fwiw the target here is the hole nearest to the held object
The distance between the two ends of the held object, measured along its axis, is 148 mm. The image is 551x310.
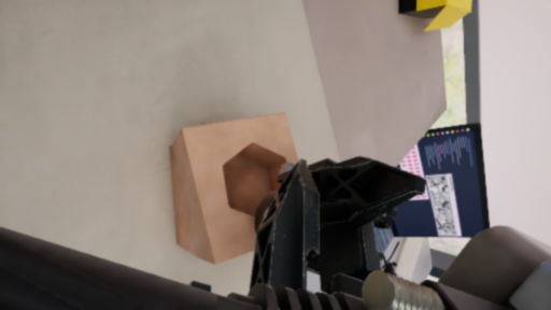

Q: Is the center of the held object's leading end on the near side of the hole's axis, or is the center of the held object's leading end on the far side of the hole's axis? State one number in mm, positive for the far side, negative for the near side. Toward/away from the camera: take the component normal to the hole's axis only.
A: 12.9
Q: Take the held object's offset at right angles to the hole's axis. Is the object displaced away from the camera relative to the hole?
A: Yes
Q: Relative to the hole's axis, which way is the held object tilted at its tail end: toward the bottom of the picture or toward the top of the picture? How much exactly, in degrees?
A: Up, 1°
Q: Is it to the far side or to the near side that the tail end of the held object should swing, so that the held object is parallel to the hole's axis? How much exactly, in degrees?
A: 0°
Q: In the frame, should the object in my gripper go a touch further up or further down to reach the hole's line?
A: up
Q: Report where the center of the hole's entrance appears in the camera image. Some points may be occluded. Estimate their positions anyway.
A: x=259, y=181
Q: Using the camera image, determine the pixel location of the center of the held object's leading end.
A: x=283, y=222
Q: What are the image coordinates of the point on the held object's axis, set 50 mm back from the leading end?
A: x=319, y=219
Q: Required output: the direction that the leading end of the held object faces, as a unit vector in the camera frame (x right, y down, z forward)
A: [-0.42, 0.22, 0.88]
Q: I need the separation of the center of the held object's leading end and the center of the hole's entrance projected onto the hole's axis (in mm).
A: 2.8 mm
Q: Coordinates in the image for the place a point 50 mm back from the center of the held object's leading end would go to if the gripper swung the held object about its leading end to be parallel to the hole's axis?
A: x=319, y=220
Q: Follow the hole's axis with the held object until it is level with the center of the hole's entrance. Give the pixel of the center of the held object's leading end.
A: x=281, y=222
